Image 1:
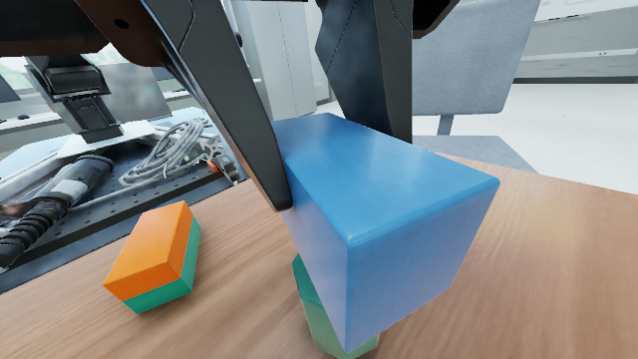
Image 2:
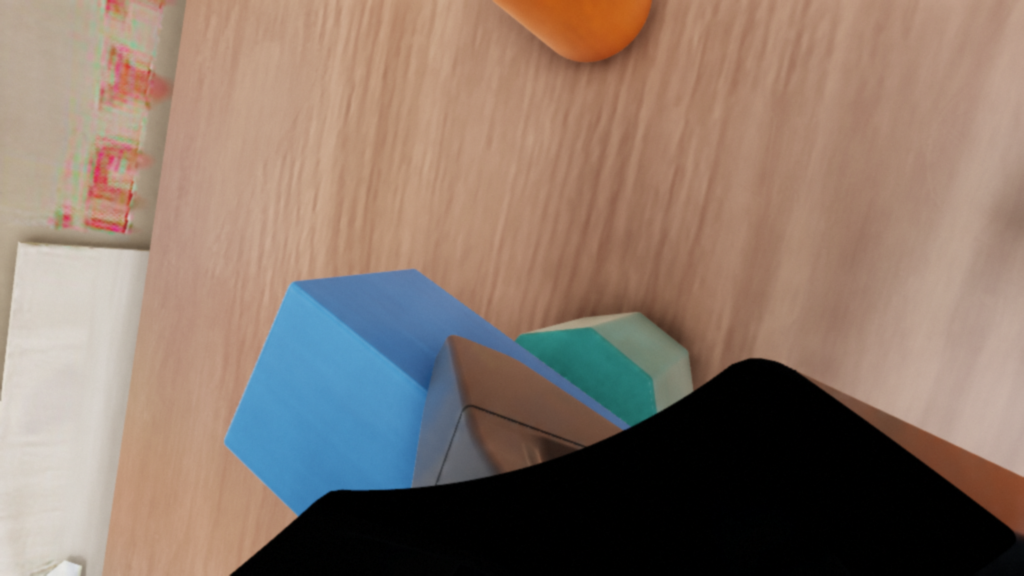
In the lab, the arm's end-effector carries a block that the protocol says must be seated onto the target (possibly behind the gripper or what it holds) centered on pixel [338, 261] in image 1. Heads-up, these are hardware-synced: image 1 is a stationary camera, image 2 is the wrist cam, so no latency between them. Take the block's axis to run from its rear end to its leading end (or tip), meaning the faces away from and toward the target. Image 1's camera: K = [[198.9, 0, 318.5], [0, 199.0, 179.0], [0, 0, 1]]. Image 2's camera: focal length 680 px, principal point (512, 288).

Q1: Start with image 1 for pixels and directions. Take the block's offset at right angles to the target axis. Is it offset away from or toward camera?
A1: Toward
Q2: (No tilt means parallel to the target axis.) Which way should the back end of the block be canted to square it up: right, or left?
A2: It should be canted left.
